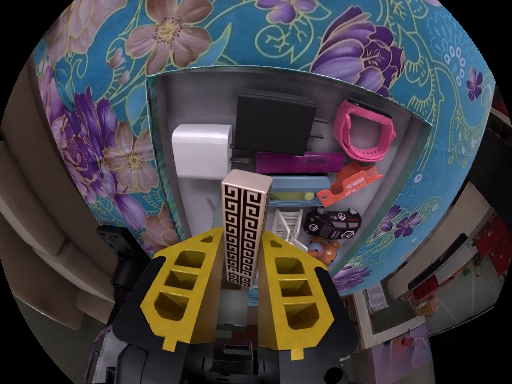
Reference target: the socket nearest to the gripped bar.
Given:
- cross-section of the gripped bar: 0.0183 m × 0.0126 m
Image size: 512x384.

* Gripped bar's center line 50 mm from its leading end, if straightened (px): (244, 238)
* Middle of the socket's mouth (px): (226, 279)
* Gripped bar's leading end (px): (241, 278)
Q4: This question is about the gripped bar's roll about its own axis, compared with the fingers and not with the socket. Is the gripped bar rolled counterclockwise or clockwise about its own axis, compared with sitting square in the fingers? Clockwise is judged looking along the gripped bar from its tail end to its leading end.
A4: Clockwise
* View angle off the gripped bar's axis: 28°
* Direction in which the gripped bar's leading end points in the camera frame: [-0.08, 0.82, 0.57]
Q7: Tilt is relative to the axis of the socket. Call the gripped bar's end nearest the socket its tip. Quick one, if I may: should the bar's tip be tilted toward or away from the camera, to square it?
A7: Away
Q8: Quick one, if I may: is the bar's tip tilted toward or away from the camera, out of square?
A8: Toward
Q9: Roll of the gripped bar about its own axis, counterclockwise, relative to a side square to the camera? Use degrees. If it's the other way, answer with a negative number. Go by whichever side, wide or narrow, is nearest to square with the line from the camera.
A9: -17
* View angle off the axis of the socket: 22°
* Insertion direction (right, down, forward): [-0.08, 0.76, 0.64]
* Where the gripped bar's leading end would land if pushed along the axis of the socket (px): (241, 278)
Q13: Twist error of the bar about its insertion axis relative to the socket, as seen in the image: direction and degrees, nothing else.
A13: clockwise 15°
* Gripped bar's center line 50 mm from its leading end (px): (244, 231)
